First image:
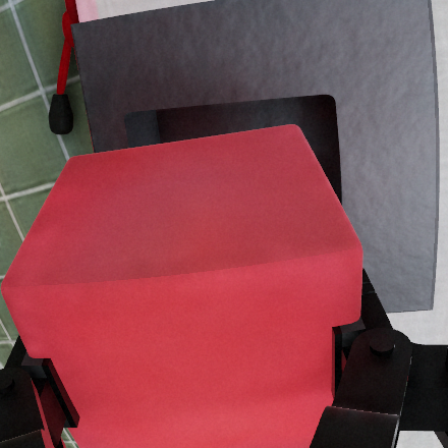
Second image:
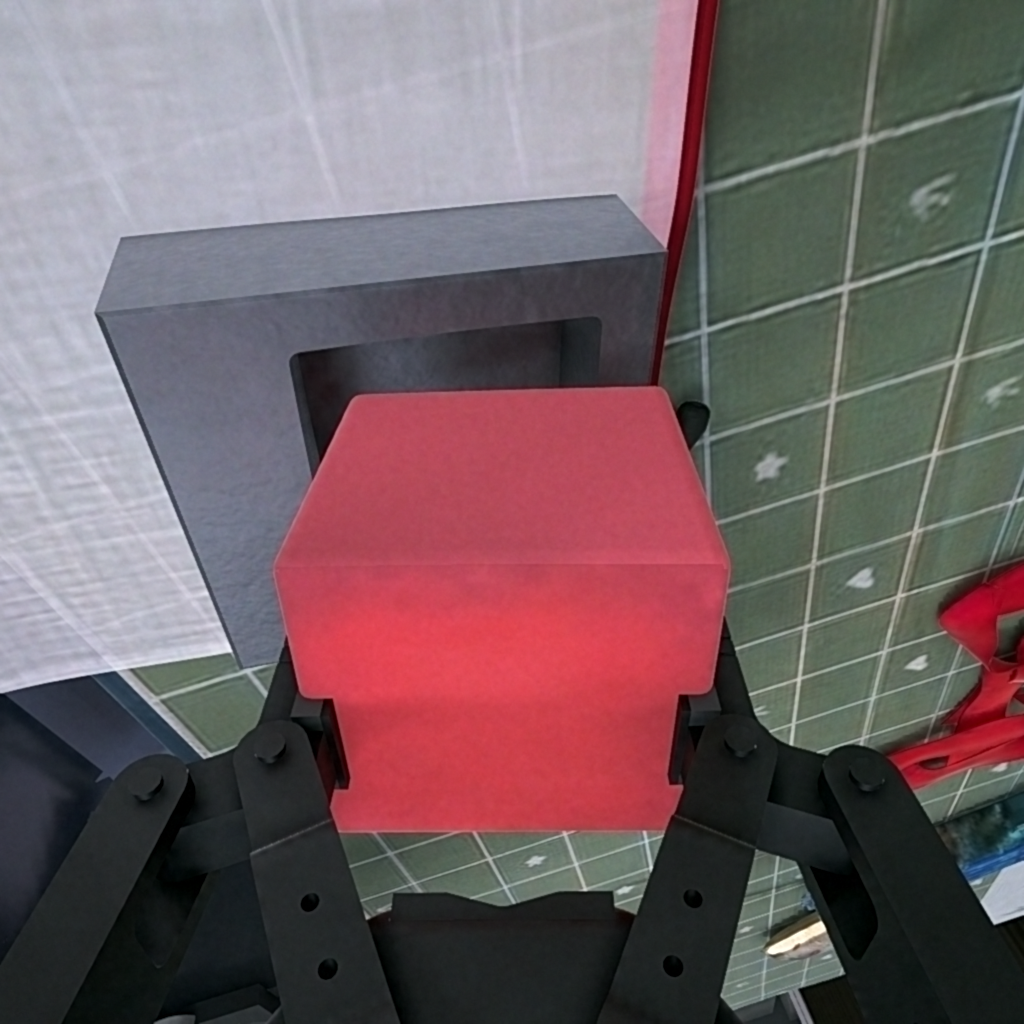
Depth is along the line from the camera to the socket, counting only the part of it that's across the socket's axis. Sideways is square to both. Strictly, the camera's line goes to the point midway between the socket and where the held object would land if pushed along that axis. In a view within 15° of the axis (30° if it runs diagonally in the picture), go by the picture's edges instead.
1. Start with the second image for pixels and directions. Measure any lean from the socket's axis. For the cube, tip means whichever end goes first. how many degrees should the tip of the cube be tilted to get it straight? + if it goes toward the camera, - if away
+10.9°
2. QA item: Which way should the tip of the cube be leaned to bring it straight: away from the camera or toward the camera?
The tip should be leaned 10.9° toward the camera.
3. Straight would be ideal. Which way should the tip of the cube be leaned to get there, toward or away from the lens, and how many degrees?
Toward the lens, 10.9°
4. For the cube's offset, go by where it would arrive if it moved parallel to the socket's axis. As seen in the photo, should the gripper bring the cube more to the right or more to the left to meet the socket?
It should bring it more to the left.
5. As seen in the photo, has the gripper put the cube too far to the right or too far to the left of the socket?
It has put it too far to the right.
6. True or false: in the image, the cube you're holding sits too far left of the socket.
False
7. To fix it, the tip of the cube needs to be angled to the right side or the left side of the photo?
It needs to be angled to the left side.
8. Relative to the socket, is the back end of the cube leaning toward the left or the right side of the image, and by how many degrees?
Toward the left side, 11.1 degrees
